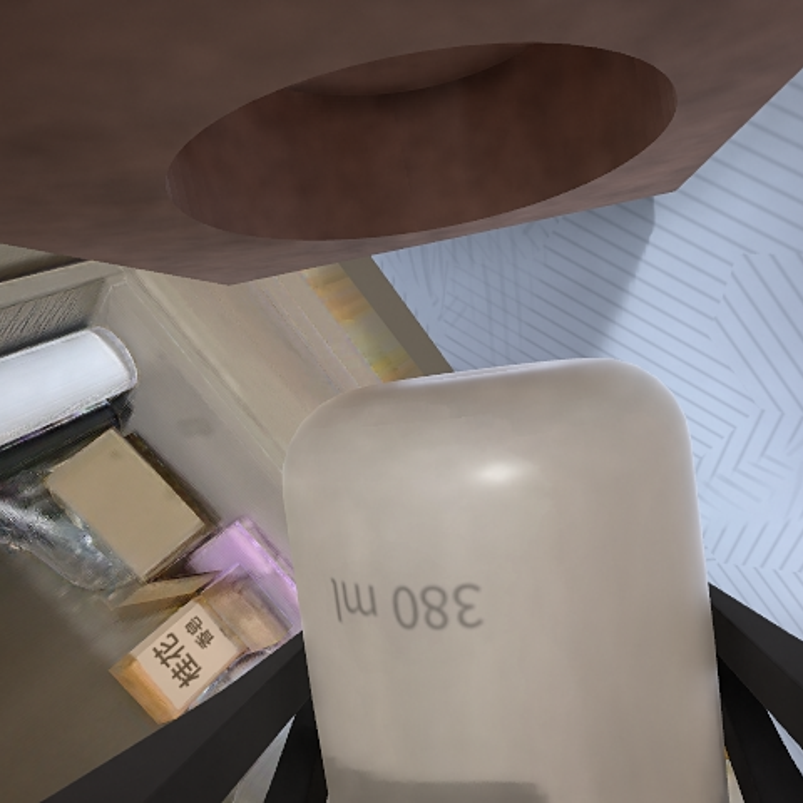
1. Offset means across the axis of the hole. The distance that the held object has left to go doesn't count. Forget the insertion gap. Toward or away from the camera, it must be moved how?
Toward the camera
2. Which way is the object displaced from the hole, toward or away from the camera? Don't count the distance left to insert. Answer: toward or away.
away
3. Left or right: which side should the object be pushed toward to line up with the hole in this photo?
left
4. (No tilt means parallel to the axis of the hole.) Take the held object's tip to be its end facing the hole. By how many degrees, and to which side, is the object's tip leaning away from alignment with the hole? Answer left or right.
4 degrees, right
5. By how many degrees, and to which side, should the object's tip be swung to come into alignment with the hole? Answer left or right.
4 degrees, left
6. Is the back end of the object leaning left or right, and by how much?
Left, 4°
